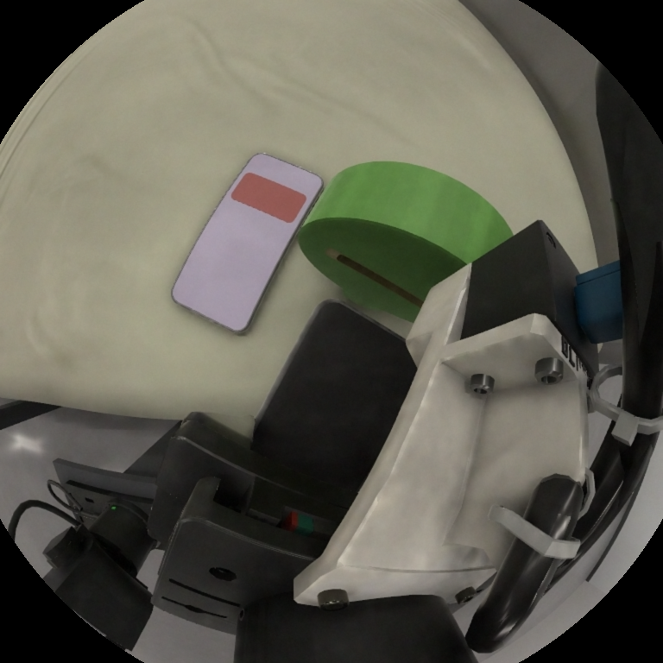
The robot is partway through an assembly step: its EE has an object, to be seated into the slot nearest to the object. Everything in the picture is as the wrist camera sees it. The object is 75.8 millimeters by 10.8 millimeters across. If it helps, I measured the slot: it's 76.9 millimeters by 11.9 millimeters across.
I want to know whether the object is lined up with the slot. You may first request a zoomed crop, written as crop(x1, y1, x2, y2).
crop(230, 260, 520, 550)
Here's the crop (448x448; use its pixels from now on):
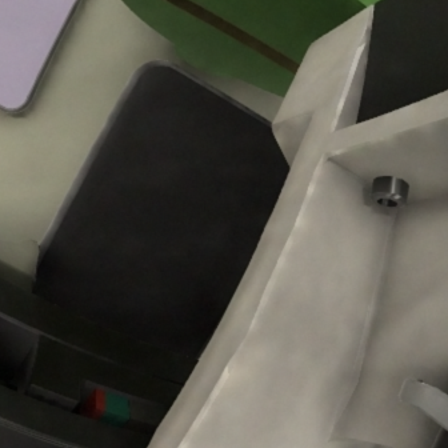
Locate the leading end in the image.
(234, 100)
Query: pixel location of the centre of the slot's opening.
(257, 45)
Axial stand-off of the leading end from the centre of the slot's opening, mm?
21.9 mm
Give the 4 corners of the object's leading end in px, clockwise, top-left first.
(158, 59), (164, 54), (305, 141), (291, 139)
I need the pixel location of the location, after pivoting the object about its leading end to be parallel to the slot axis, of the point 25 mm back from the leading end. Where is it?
(206, 162)
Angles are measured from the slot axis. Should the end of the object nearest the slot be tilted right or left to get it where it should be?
left
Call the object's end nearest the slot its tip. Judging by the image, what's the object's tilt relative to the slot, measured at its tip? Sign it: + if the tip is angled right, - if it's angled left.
2°
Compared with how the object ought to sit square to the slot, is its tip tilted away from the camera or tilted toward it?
Away from the camera
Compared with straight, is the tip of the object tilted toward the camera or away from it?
The tip is tilted 3° away from the camera.
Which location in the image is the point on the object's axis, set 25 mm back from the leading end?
(203, 161)
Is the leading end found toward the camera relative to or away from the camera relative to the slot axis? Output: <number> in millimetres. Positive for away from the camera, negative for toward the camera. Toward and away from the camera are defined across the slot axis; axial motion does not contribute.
4.1
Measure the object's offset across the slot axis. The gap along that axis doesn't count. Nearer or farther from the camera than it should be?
farther
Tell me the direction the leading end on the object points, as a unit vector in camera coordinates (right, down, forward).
[0.47, -0.87, 0.12]
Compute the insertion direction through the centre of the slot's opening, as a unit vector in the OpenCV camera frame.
[0.43, -0.90, 0.08]
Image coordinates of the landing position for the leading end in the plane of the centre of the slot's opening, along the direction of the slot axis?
(257, 49)
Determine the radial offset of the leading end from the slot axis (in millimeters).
4.1 mm
